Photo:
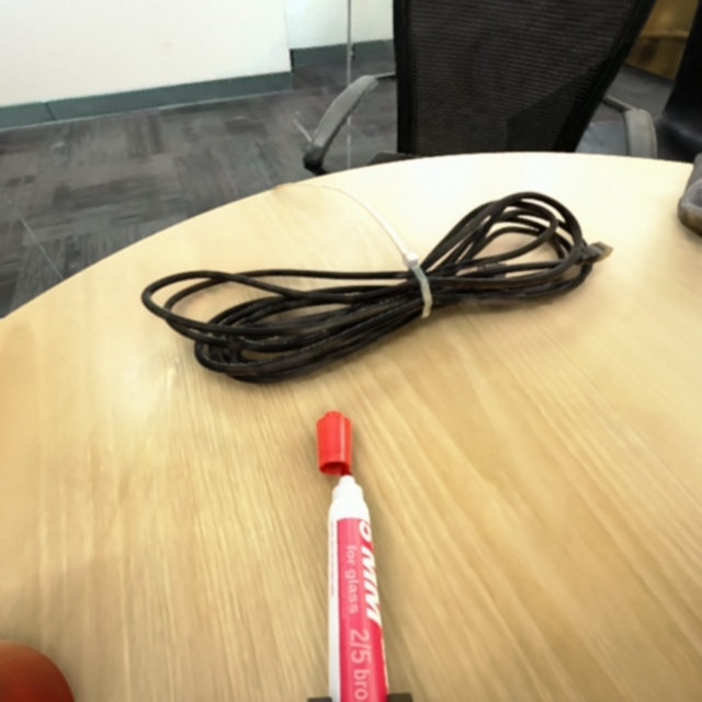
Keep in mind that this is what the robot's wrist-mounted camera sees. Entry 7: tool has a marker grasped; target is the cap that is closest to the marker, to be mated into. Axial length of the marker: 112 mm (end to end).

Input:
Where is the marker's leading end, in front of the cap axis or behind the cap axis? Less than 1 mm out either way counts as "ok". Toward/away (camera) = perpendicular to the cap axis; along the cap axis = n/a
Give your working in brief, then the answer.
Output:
Leading end at [344, 468], cap at [334, 468]
Gap along the axis ≈ 1.9 mm
Pushed straight in, it lands at [344, 464]
Its miss has a component of 3.1 px toward the viewer
Scale that way ≈ 0.98 px/mm
Offset = 3.1 / 0.98 = 3.2 mm
Answer: In front

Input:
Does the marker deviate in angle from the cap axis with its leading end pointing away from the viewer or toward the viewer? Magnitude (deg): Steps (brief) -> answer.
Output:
If it were straight, the marker would be seen about 64° from end-on
It's seen about 49° from end-on
Its rear end leans 64 - 49 = 15° toward the viewer, so its leading end points away from the viewer
Answer: 15° away
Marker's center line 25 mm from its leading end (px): [347, 516]
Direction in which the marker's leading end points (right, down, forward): [-0.05, -0.54, 0.84]
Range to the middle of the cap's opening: 20.1 cm
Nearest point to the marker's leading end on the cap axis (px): [334, 472]
